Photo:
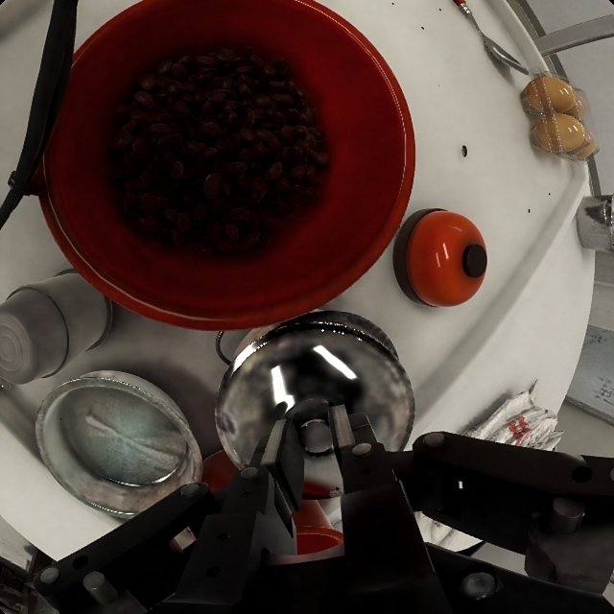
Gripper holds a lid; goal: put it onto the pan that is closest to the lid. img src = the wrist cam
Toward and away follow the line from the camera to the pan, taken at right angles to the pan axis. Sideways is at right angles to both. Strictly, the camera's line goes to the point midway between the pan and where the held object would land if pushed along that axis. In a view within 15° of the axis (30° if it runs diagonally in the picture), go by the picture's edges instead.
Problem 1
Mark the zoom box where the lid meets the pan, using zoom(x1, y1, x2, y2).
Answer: zoom(140, 180, 490, 530)
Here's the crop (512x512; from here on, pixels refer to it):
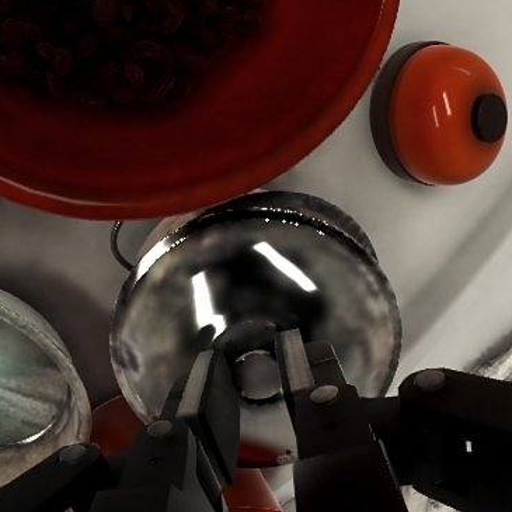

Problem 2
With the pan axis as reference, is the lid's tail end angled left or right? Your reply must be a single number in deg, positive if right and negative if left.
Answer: -13

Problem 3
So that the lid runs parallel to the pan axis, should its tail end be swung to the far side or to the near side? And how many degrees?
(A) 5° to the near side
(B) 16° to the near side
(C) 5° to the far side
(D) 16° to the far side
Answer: D

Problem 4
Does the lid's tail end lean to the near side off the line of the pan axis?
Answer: Yes

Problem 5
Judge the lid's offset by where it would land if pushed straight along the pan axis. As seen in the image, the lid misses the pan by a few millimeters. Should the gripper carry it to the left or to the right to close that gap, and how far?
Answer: To the right, 7.5 mm

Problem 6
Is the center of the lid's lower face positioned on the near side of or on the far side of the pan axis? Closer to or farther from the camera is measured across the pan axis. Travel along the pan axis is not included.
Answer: Near side

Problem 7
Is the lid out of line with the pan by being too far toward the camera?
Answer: Yes
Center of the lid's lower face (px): (257, 355)
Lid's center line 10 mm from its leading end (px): (258, 371)
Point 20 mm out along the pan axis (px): (291, 359)
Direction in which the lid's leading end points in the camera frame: [-0.01, -0.08, 1.00]
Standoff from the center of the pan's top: 18.4 mm
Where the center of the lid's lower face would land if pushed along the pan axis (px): (237, 328)
